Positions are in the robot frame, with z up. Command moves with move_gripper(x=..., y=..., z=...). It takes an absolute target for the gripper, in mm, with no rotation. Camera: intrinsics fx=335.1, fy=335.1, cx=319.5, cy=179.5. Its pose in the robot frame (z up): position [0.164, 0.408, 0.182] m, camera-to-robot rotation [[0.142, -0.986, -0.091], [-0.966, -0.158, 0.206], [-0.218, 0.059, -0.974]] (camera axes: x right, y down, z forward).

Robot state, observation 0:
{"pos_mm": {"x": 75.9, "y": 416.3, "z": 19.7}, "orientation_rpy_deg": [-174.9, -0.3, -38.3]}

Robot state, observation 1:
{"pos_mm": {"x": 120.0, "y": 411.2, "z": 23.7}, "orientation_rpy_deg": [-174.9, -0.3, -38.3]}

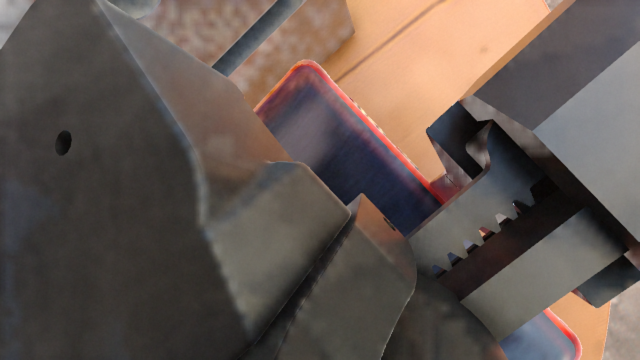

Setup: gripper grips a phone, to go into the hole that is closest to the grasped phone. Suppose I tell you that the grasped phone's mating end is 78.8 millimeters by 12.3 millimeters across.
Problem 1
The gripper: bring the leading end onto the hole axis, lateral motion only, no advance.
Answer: move_gripper(x=128.8, y=403.3, z=37.5)
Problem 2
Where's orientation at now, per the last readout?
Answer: [-174.9, -0.3, -38.3]
